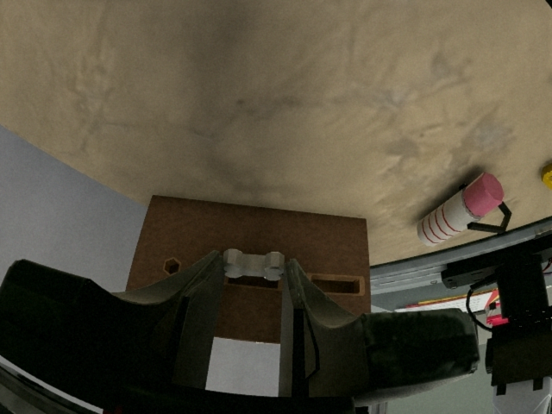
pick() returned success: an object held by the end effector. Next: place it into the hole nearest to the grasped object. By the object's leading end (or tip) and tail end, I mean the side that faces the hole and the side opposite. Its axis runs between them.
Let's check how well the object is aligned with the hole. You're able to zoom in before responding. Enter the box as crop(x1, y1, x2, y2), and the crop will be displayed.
crop(200, 230, 300, 330)
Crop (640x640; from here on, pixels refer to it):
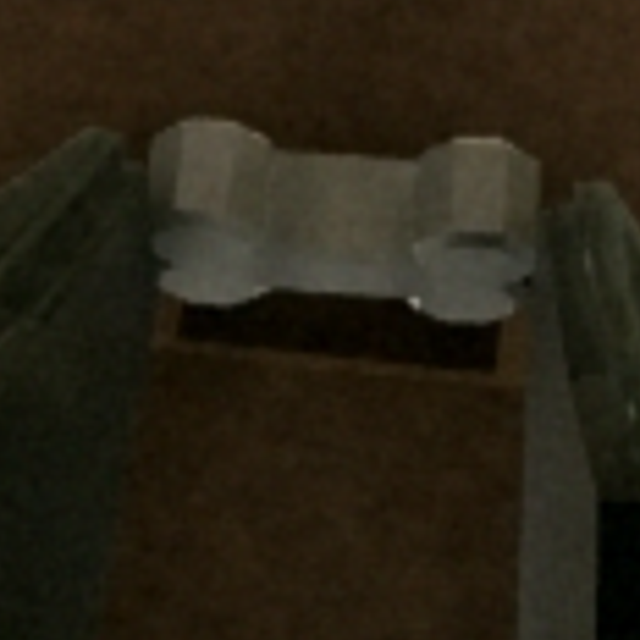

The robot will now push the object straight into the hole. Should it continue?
No. Swing the object's tail end 8.8° down in the image, pivoting on its leading end. Then slide it straight in.

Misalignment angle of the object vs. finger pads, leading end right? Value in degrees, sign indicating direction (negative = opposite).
-0.9

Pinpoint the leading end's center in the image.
(341, 266)

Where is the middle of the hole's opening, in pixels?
(340, 303)

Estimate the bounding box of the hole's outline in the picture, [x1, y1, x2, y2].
[164, 230, 513, 374]

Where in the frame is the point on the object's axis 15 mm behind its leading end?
(341, 190)

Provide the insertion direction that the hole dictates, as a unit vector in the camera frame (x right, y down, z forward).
[-0.09, 0.49, 0.87]

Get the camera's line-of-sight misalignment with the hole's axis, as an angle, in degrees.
14.3°

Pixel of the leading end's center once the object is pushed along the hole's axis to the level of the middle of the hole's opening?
(339, 307)

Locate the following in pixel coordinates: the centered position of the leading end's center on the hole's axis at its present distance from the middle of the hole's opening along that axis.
(342, 262)
